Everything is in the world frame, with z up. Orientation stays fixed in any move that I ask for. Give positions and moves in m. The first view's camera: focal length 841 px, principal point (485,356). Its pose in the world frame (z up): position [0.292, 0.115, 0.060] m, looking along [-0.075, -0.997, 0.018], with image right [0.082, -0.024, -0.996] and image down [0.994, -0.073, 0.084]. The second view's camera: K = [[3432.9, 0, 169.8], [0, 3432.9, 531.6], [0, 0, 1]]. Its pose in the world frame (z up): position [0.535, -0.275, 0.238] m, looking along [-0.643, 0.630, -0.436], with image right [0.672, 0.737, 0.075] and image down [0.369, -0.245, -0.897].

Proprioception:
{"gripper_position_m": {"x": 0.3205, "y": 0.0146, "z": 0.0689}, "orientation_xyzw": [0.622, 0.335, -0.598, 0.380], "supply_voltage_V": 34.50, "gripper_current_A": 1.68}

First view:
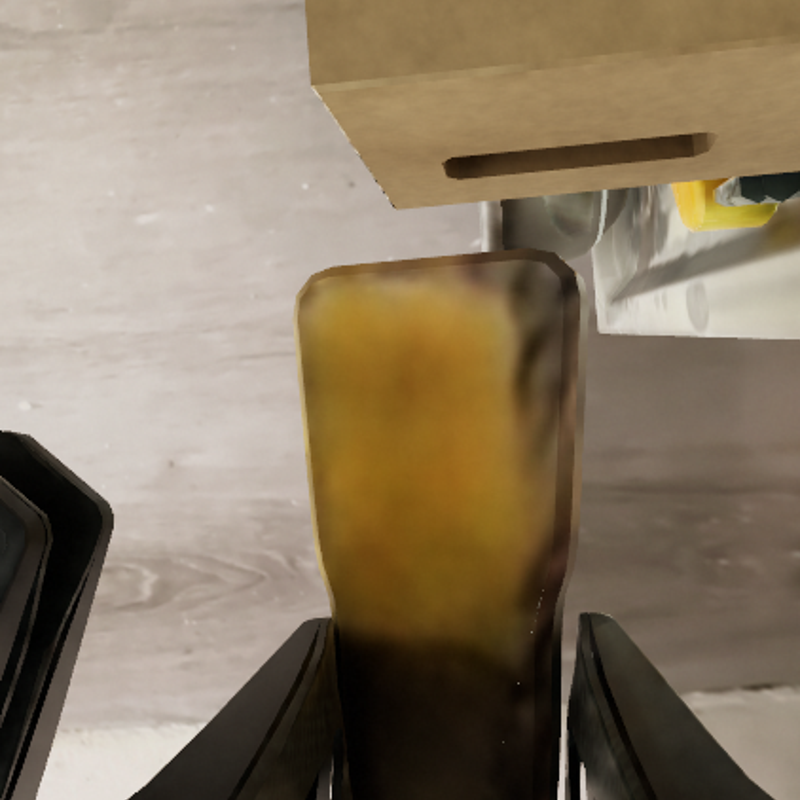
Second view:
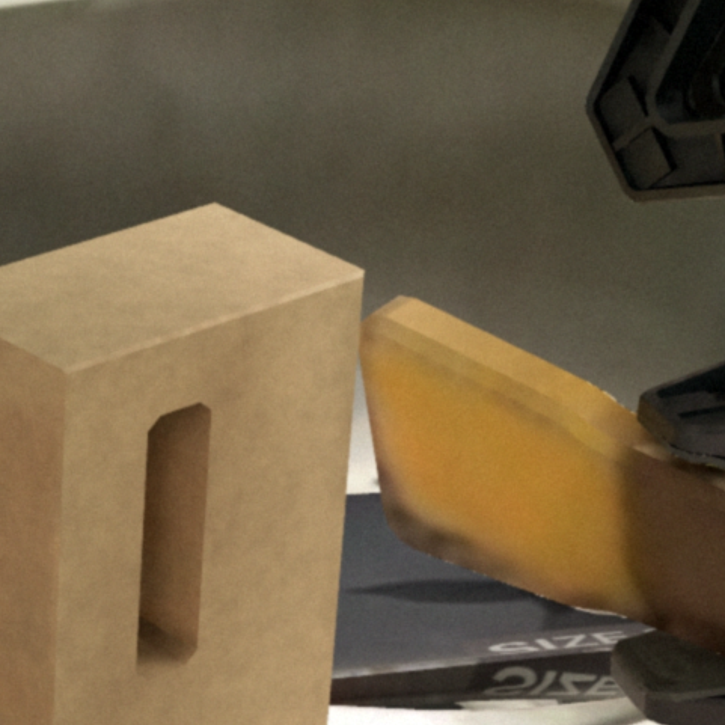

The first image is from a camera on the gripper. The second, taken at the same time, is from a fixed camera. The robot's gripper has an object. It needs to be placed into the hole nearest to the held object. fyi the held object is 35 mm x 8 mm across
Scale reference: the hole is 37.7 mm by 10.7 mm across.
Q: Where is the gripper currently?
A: {"x": 0.3205, "y": 0.0146, "z": 0.0689}
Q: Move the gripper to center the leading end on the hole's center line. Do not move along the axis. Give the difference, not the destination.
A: {"x": 0.0000, "y": -0.0185, "z": -0.0200}
